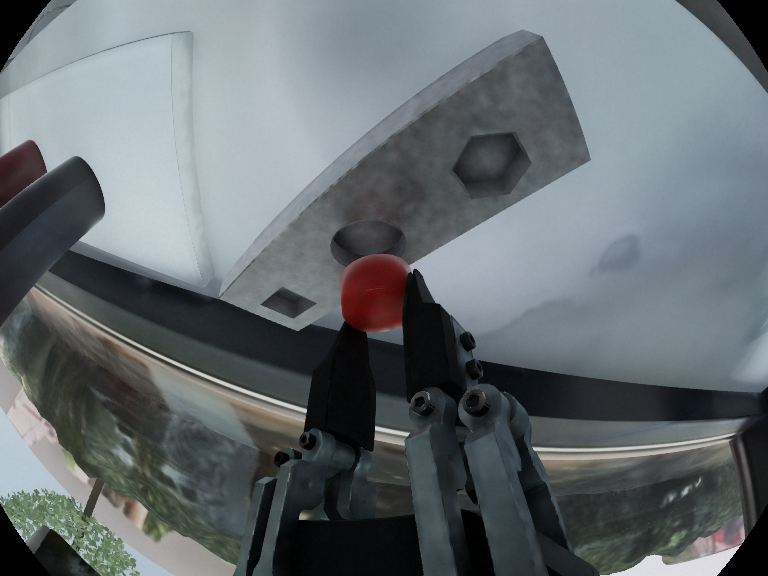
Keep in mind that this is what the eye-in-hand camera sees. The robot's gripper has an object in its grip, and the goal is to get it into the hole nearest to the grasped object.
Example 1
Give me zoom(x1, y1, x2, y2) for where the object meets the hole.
zoom(300, 180, 450, 330)
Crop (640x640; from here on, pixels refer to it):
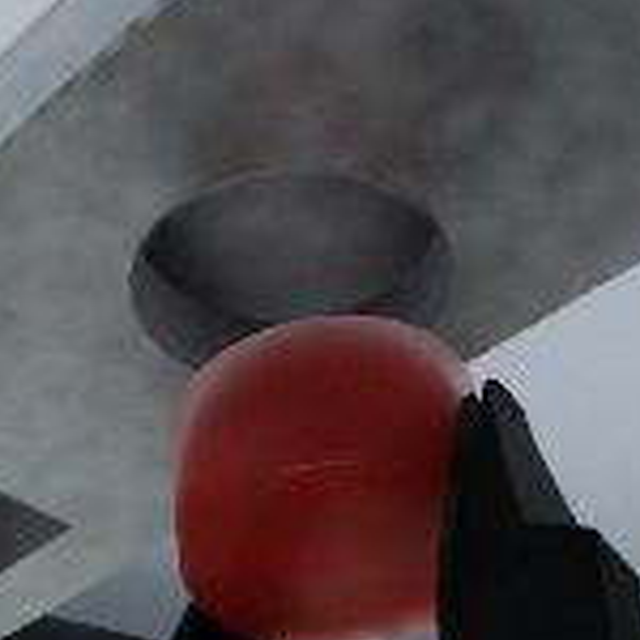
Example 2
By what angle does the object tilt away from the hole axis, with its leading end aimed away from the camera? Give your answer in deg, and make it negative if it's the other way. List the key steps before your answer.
If it were straight, the object would be seen about 53° from end-on
It's seen about 50° from end-on
Its rear end leans 53 - 50 = 3° nearer to the camera, so its leading end points further from the camera
So: 3
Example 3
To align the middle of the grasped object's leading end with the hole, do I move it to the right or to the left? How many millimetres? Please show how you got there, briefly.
Leading end at (323,427), hole at (292,288)
Gap along the axis ≈ 13.4 mm
Pushed straight in, it lands at (315,325)
Its miss has a component of 19.8 px to the right
Scale that way ≈ 9.63 px/mm
Offset = 19.8 / 9.63 = 2.1 mm
So: left, 2.1 mm
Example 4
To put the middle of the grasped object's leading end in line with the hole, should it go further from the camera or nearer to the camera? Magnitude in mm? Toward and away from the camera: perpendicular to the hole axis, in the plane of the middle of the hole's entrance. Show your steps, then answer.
Leading end at (323,427), hole at (292,288)
Gap along the axis ≈ 13.4 mm
Pushed straight in, it lands at (315,325)
Its miss has a component of 39.2 px further from the camera
Scale that way ≈ 6.44 px/mm
Offset = 39.2 / 6.44 = 6.1 mm
So: nearer, 6.1 mm
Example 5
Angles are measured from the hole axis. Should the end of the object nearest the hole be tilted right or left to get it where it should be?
right
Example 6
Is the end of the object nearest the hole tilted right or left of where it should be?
left
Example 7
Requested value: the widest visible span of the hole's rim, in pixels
326 px
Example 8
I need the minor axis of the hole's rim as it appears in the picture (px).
222 px
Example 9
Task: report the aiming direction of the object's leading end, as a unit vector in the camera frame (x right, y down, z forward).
[-0.16, -0.77, 0.62]
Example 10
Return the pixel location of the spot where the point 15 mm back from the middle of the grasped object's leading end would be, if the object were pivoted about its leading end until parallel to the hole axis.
(334,556)
